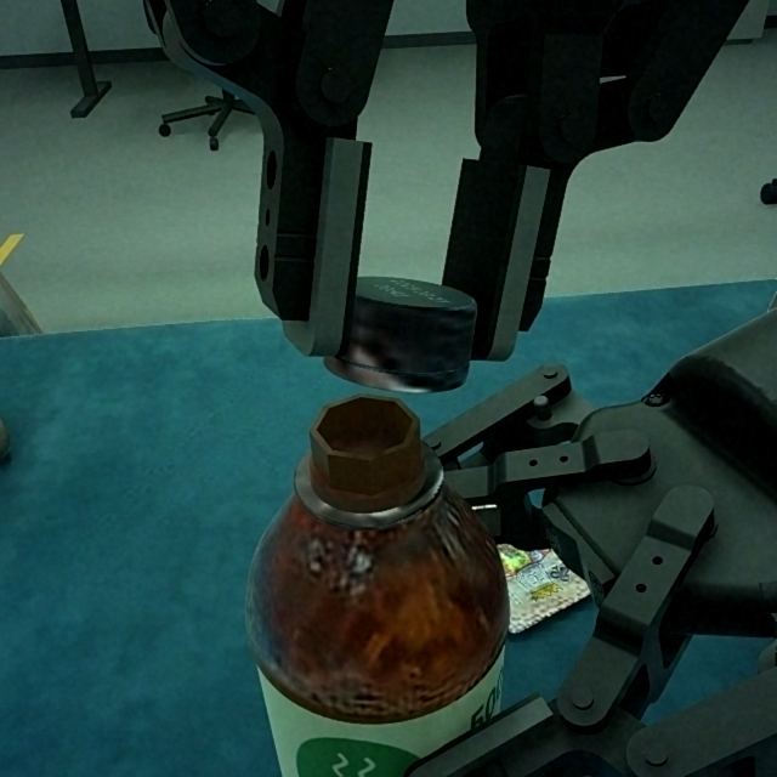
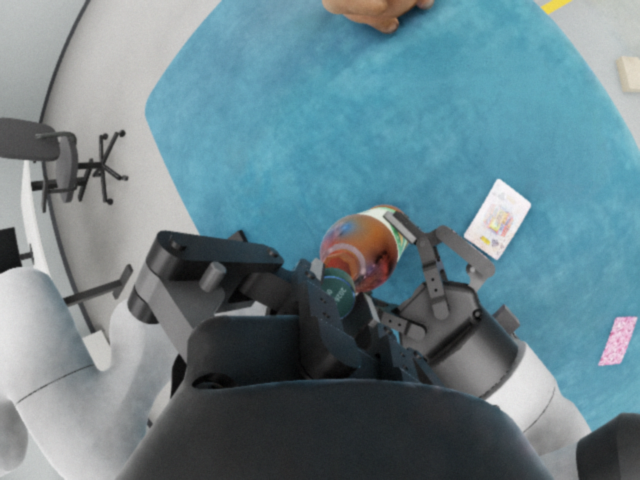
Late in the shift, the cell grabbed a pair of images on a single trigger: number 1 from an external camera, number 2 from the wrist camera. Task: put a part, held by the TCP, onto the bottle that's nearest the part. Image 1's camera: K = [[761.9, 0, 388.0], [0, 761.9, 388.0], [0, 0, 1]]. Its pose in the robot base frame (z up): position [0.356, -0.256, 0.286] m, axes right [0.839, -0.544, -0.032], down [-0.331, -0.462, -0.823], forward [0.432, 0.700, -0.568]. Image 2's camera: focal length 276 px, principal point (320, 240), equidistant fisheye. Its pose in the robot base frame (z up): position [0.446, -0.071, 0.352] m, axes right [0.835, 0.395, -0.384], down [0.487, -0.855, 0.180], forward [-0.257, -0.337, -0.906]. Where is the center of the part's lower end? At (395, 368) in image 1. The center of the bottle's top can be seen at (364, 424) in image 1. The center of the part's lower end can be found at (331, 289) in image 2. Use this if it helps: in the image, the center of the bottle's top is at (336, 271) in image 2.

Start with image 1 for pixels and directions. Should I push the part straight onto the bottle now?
No. Tilt the part's tail end 9 deg left and 16 deg to the near side, pivoting on its leading end. Shift the part 6.8 mm left and 2.0 mm to the far side. Then slide it straight on.
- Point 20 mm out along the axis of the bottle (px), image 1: (359, 342)
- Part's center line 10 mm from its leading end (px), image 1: (401, 319)
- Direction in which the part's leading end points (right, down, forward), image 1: [-0.12, 0.94, 0.32]
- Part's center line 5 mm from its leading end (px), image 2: (331, 292)
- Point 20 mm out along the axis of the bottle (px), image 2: (325, 281)
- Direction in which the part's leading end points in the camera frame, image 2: [0.08, -0.18, 0.98]
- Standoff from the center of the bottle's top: 14.9 mm
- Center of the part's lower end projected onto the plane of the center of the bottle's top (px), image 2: (339, 282)
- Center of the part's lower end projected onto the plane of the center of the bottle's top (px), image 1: (397, 428)

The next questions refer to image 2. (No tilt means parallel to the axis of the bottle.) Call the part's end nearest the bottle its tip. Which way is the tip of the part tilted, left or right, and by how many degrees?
Left, 18 degrees

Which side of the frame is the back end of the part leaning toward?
Right

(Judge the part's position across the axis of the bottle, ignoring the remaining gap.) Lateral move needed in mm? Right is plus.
-2.1 mm
